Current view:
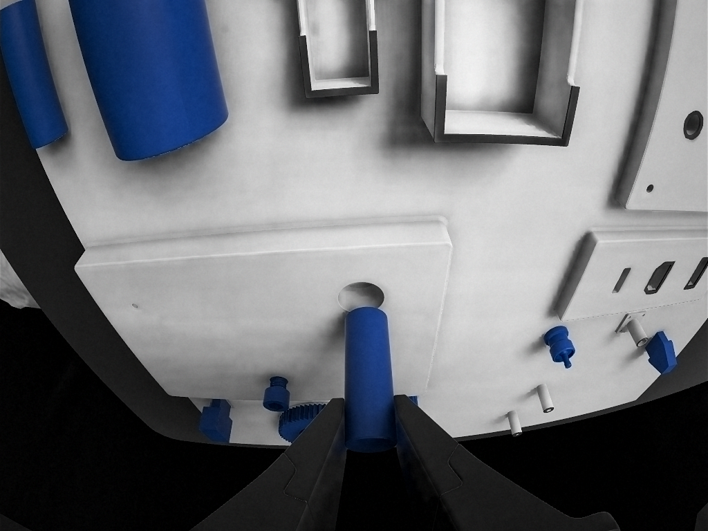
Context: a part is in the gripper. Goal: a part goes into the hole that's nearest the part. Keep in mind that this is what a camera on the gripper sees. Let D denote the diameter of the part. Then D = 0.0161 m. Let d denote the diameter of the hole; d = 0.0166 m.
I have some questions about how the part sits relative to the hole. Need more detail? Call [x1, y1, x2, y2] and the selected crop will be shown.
[250, 220, 480, 450]
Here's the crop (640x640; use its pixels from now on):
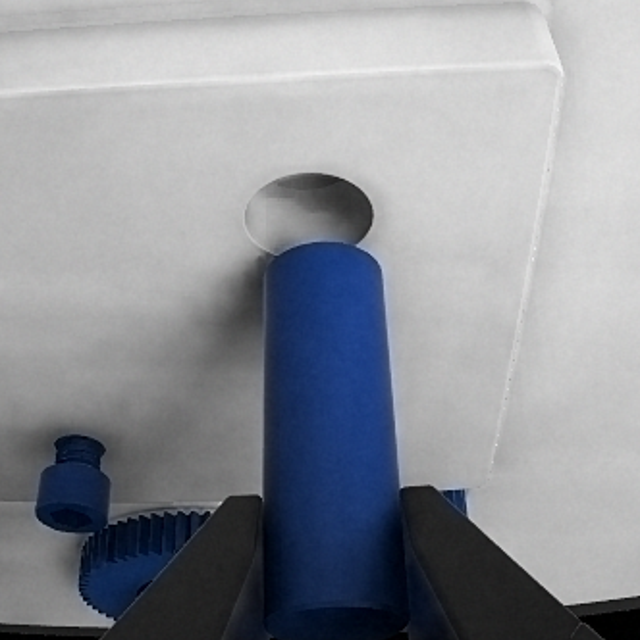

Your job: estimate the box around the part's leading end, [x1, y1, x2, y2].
[263, 238, 381, 310]

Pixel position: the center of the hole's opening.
[308, 219]

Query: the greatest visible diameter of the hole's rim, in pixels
126 px

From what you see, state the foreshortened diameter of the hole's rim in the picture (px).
86 px

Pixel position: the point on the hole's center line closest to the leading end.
[309, 234]

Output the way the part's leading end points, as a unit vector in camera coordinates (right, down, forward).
[-0.01, -0.69, 0.72]

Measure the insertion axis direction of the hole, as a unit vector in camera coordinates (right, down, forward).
[-0.02, -0.67, 0.74]

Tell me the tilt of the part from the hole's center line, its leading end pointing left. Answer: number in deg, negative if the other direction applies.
0

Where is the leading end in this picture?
[323, 276]

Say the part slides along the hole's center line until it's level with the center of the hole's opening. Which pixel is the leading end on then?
[322, 261]

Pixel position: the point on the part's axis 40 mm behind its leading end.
[333, 550]

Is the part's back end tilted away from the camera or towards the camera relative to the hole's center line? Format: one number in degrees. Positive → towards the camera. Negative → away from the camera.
-2

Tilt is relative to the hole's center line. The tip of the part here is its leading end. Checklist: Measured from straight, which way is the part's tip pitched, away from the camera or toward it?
The tip is pitched 2° toward the camera.

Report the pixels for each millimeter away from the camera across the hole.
5.1

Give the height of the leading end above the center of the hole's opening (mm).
3 mm

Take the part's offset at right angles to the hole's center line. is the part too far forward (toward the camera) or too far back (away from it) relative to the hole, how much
too far back, 9 mm
